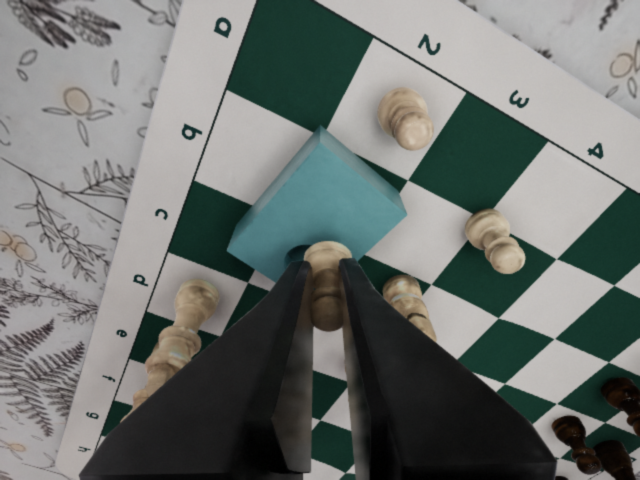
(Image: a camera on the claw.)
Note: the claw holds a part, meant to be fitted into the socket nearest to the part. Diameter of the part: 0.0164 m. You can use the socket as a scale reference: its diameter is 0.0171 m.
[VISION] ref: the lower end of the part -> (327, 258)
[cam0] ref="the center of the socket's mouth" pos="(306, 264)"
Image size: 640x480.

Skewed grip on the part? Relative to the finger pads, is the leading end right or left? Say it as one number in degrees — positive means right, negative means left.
0

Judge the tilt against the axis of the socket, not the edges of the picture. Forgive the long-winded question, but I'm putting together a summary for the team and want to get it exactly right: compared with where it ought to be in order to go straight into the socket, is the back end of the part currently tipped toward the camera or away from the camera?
Away

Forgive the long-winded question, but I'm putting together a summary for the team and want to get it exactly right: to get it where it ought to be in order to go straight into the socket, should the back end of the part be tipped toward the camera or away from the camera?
Toward

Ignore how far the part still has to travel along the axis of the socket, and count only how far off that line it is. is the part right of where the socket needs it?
yes

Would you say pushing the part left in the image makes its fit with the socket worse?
No

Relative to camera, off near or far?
Near

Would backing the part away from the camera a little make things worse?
No

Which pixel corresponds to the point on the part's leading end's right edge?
(352, 258)

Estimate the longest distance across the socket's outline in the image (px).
46 px

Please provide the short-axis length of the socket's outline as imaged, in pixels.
37 px

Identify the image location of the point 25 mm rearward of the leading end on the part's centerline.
(328, 317)

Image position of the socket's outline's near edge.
(306, 244)

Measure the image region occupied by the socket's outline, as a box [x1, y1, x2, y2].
[283, 244, 329, 282]

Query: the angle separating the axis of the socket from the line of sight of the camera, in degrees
35 degrees

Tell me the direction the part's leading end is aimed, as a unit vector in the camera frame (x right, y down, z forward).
[0.01, -0.66, 0.75]

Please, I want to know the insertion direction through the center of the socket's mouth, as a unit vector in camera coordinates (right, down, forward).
[0.01, -0.52, 0.85]

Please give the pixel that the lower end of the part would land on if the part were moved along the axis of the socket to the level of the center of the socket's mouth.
(327, 242)

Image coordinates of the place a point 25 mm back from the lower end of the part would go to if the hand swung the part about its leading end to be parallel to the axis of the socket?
(328, 307)

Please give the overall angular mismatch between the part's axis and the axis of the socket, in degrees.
10 degrees
